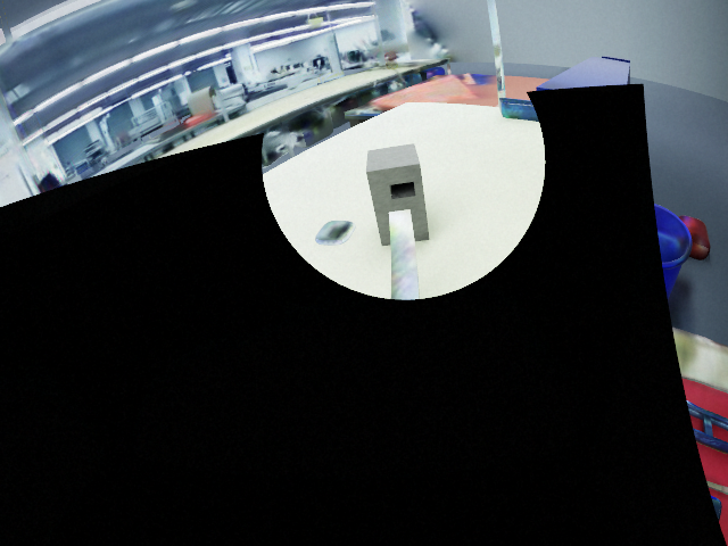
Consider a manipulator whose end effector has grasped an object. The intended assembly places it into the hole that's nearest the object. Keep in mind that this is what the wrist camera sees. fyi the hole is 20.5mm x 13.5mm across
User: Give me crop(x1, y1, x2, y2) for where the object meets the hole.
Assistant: crop(340, 140, 480, 280)
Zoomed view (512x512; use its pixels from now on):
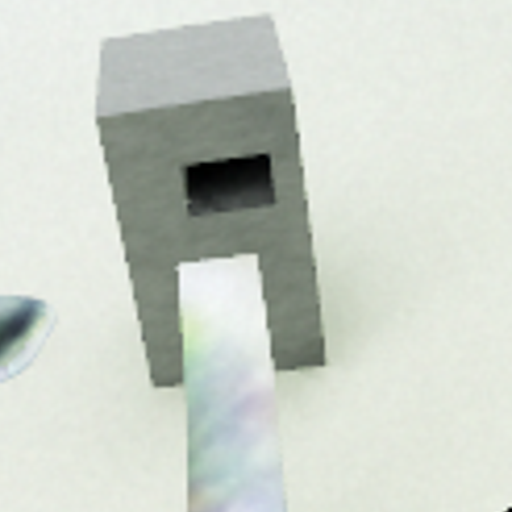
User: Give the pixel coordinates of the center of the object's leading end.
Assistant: (219, 275)
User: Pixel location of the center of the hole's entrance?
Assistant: (228, 185)
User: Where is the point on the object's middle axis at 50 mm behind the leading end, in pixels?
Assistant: (237, 453)
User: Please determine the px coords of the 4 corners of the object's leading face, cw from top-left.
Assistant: (178, 264), (256, 254), (260, 287), (183, 297)
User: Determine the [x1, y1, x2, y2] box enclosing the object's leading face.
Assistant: [178, 254, 260, 297]
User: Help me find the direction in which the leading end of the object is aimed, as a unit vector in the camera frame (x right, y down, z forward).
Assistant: [0.02, -0.70, 0.71]
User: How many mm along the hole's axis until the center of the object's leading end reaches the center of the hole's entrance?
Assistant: 51.4 mm
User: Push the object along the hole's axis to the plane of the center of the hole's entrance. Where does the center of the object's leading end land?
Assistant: (208, 165)
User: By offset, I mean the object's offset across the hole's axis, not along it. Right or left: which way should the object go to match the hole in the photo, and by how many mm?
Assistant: Right, 4.1 mm
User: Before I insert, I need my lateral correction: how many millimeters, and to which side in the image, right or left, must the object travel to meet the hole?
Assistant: 4.1 mm, right
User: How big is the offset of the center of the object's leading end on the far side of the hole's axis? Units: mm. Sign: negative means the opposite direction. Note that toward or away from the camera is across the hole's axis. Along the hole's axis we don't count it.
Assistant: -5.7
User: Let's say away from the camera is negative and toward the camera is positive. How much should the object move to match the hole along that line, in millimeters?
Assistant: -5.7 mm
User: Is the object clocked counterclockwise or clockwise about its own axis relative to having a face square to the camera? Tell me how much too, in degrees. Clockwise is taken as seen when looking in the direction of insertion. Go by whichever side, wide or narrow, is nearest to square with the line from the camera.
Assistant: Counterclockwise, 2°
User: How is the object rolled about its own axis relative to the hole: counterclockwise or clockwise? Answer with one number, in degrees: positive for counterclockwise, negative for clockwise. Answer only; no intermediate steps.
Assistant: -1
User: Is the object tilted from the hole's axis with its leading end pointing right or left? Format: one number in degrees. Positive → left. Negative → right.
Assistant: 0
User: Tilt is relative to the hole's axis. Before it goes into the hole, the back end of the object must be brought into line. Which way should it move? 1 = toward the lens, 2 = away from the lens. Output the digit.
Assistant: 1
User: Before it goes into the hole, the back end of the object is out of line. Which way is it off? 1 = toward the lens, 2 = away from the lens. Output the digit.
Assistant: 2
